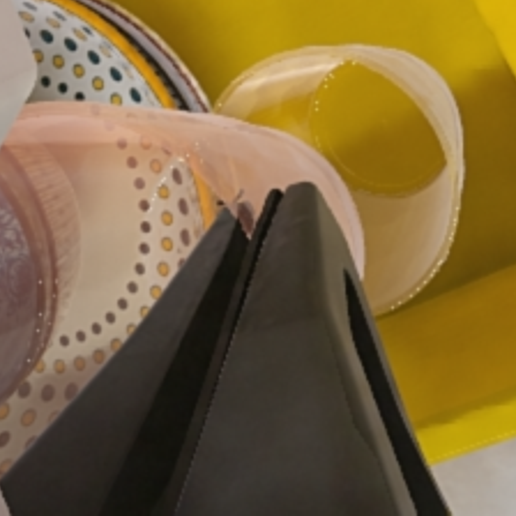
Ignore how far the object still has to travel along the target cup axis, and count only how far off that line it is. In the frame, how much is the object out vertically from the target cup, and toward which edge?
5.2 mm, toward the bottom edge

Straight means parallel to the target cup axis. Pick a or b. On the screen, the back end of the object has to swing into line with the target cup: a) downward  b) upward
a

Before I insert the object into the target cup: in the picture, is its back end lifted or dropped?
Lifted

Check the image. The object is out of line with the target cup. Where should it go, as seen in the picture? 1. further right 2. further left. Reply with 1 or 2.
1
